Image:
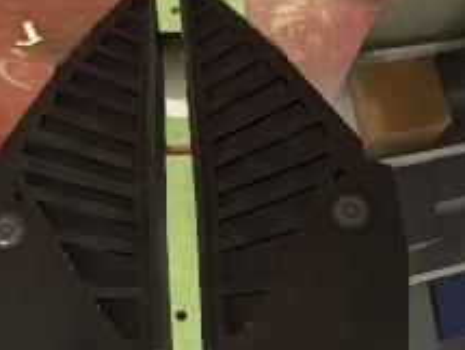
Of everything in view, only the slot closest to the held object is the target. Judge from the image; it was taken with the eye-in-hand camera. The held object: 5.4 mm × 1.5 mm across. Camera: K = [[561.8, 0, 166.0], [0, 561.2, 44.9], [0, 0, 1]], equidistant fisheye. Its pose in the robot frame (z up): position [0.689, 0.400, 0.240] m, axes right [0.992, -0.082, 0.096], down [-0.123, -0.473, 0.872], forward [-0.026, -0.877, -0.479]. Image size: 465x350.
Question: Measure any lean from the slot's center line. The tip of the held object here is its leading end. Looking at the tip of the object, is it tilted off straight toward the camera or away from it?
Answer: Toward
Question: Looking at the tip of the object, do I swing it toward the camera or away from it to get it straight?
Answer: Away
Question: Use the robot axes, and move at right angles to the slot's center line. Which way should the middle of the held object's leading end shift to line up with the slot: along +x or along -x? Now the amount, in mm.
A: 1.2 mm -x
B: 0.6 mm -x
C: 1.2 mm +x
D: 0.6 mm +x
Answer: A
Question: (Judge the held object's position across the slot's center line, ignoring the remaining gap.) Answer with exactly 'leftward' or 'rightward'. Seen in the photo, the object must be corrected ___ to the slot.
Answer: leftward
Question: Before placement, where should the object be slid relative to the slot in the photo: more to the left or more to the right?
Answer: It should be slid more to the left.
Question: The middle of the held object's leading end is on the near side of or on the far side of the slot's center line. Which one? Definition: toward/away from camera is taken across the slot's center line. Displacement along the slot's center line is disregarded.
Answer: far side
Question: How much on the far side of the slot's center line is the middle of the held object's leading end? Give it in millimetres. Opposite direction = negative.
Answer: +5.4
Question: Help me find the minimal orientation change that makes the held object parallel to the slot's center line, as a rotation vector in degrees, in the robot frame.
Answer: [5, 0, 0]
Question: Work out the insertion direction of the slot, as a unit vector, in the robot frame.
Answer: [-0.02, -1.00, 0.00]
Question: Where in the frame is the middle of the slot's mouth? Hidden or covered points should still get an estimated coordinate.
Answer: (178, 150)
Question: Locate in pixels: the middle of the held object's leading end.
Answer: (178, 114)
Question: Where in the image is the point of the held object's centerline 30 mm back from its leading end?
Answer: (172, 49)
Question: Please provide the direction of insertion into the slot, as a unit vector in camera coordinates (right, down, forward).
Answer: [0.06, 0.48, 0.88]
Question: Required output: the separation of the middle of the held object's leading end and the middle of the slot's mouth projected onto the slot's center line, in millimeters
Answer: 12.2 mm
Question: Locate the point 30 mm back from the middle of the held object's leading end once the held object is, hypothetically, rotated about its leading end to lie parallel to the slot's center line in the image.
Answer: (172, 60)
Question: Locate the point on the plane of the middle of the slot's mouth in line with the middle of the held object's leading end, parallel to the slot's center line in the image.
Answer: (180, 130)
